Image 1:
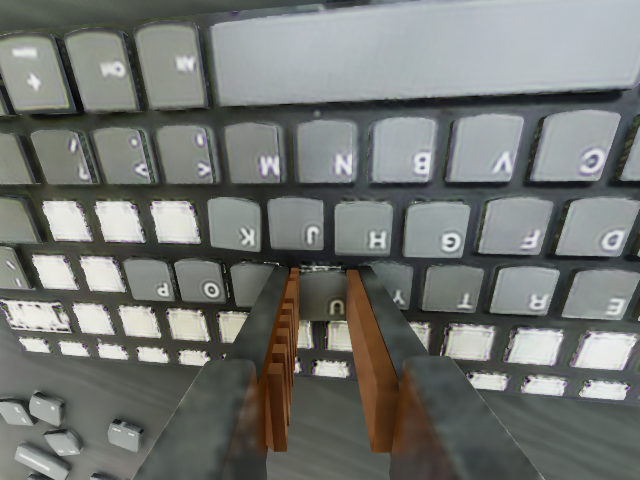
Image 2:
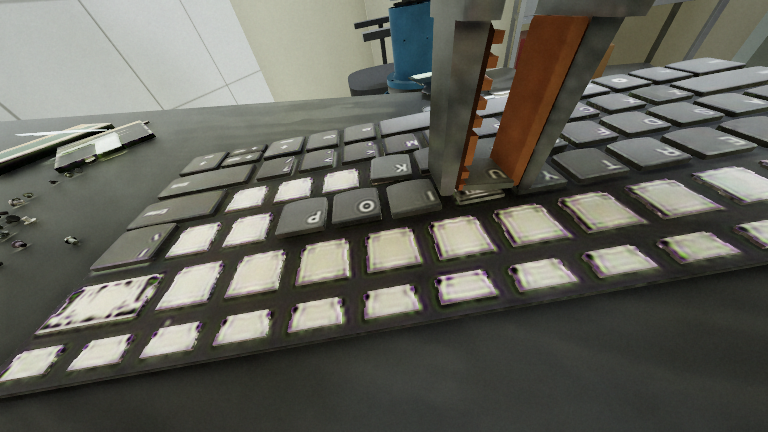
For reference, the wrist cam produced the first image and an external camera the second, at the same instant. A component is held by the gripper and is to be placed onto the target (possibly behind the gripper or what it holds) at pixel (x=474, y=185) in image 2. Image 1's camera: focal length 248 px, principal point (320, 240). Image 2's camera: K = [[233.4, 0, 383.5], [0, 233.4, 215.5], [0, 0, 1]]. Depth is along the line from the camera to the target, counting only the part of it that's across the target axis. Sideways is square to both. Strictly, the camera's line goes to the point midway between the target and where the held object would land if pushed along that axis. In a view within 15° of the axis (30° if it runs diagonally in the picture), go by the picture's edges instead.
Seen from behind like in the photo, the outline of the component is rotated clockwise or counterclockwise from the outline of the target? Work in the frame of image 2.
clockwise

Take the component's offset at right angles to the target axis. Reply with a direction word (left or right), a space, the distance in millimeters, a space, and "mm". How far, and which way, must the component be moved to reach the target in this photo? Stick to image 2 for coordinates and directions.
left 1 mm

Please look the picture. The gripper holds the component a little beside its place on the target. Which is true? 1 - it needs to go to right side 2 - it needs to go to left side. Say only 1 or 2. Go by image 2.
2

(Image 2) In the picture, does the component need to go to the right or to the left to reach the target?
It needs to go to the left.

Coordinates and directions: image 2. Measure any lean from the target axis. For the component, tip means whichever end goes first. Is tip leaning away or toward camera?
toward

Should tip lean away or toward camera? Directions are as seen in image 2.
away

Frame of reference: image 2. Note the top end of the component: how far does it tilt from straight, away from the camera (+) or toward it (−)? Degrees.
5°

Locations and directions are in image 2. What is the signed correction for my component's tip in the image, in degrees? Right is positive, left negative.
6°

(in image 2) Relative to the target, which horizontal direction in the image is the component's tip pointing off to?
Left

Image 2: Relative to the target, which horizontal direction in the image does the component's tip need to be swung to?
Right
